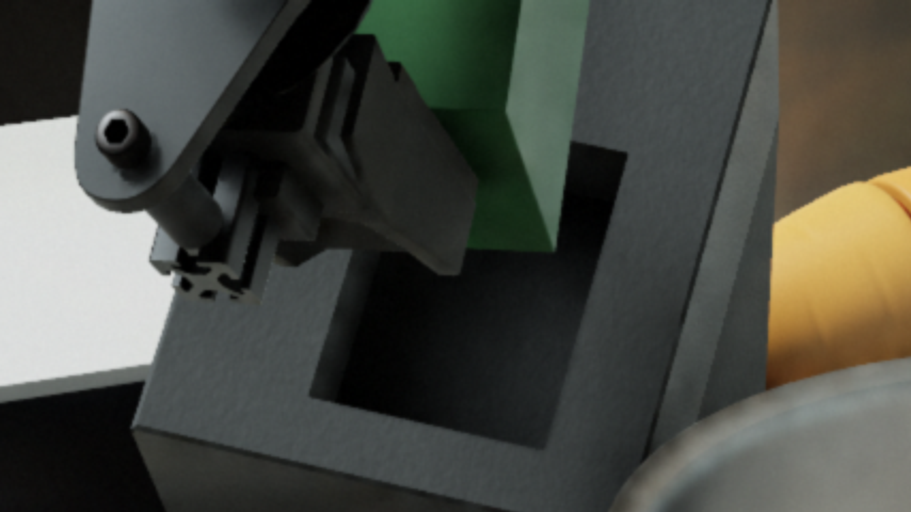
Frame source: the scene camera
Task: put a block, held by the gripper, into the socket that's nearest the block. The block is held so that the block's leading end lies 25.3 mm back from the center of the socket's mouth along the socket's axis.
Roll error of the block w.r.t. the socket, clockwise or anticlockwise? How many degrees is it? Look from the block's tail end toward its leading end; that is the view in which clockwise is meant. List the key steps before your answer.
Across its leading end, its midline runs from [364, 105] to [574, 114]
Matched to the socket, that would run from [367, 92] to [571, 127]
So it's rolled about 8° anticlockwise
Answer: Anticlockwise, 8°
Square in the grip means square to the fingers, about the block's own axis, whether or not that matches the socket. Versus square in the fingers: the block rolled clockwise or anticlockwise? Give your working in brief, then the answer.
Across its leading end, its midline runs from [364, 105] to [574, 114]
Square in the fingers, that would run from [366, 97] to [573, 122]
So it's rolled about 5° anticlockwise
Answer: Anticlockwise
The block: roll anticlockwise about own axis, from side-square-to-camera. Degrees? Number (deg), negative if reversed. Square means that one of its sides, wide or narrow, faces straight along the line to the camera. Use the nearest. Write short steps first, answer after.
Across its leading end, its midline runs from [364, 105] to [574, 114]
Square to the camera, that would run from [368, 147] to [569, 72]
So it's rolled about 26° clockwise
Answer: -26
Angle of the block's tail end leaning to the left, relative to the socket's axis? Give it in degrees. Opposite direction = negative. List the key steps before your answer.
Leading end at [469, 109]
20 mm back along its center line: [440, 32]
If it were straight, that would be at [455, 35]
The difference has a component of 14.5 px to the left
At about 8.51 px/mm, that's 14.5 / 8.51 = 1.7 mm
Its tail end leans asin(1.7 / 20) = 5° that way, so its leading end points to the right
Answer: 5
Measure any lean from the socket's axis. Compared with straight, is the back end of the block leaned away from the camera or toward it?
Away from the camera
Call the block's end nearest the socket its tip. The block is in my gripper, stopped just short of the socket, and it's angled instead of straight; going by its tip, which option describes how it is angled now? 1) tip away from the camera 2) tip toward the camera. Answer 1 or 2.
2
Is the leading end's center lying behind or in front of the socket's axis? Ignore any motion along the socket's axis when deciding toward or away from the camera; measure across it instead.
Behind
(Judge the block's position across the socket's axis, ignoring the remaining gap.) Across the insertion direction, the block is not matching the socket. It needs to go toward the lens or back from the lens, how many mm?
Toward the lens, 10.4 mm.
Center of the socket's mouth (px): [469, 273]
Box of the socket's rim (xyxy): [307, 103, 628, 451]
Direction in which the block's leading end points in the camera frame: [0.19, 0.39, 0.90]
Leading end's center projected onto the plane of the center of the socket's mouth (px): [484, 195]
